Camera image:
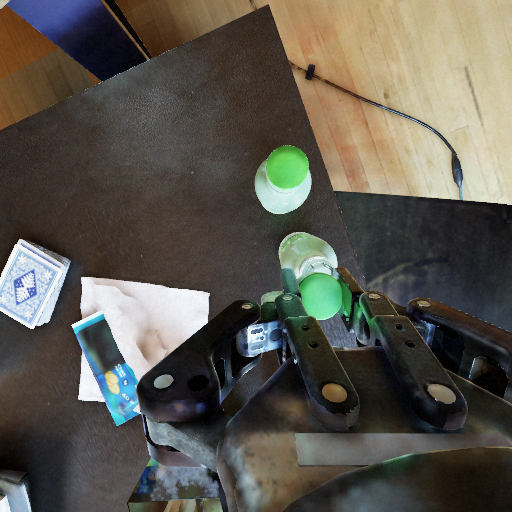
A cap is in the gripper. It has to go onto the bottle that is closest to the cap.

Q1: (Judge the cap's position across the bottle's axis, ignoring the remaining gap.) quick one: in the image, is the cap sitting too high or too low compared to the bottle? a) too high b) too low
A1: b

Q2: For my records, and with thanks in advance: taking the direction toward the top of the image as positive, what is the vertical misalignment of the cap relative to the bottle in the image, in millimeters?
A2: -5 mm

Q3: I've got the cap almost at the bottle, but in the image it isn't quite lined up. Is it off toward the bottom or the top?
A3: bottom

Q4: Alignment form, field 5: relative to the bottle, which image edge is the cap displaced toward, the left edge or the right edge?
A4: Left edge

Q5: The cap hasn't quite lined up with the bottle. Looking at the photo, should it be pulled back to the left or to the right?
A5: It should be pulled back to the right.

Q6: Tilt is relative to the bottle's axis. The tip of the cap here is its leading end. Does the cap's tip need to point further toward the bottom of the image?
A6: No

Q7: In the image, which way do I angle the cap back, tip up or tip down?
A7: Tip up
